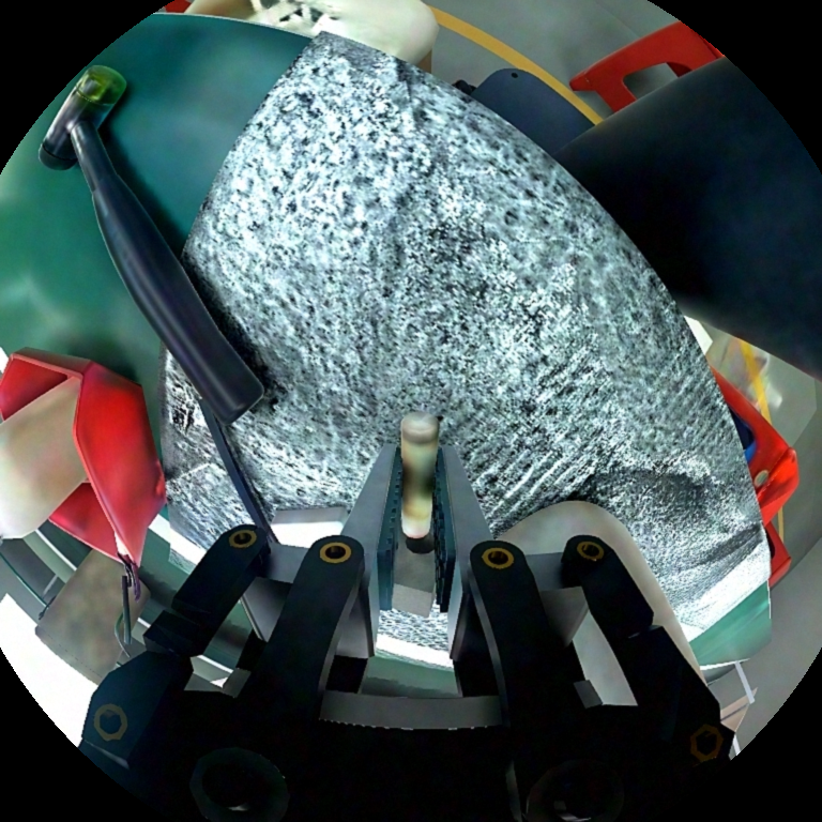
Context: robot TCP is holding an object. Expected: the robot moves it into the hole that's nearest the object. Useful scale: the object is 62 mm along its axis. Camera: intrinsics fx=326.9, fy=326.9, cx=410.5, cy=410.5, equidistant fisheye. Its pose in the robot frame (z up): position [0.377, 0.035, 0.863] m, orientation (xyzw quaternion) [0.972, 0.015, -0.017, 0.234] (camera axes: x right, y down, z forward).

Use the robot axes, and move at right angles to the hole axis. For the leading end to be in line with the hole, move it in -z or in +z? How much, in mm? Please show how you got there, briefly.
Move right ≈ 2.7 mm, along [1.00, 0.00, 0.02]
Move away from the camera ≈ -6.7 mm, along [0.02, 0.00, -1.00]
z: 2.7 × 0.02 + -6.7 × -1.0 = 6.8 mm
=> 6.8 mm +z
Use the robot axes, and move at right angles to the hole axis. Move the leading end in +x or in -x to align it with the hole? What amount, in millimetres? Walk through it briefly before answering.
Move right ≈ 2.7 mm, along [1.00, 0.00, 0.02]
Move away from the camera ≈ -6.7 mm, along [0.02, 0.00, -1.00]
x: 2.7 × 1.0 + -6.7 × 0.02 = 2.6 mm
=> 2.6 mm +x
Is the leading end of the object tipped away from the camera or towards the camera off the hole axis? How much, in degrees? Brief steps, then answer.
If it were straight, the object would be seen about 42° from end-on
It's seen about 34° from end-on
Its tail end leans 42 - 34 = 8° towards the camera, so its leading end points away from the camera
=> 8° away
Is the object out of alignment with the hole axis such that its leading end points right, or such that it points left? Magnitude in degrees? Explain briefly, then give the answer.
Leading end at x=416, y=528
50 mm back along its center line: x=419, y=447
If it were straight, that would be at x=420, y=435
The difference has a component of 0.1 px right
At about 2.8 px/mm, that's 0.1 / 2.8 = 0.0 mm
Its tail end leans asin(0.0 / 50) = 0° that way
=> 0°
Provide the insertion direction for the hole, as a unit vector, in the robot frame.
[0.00, -1.00, 0.00]
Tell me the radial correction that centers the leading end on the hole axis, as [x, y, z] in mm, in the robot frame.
[2.5, 0.0, 6.8]
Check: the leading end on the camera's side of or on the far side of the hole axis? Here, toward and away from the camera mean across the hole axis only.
far side
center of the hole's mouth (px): x=421, y=542
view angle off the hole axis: 40°
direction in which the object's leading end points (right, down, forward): [-0.01, 0.81, 0.58]
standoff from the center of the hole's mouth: 1.9 mm
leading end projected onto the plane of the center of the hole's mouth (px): x=415, y=531
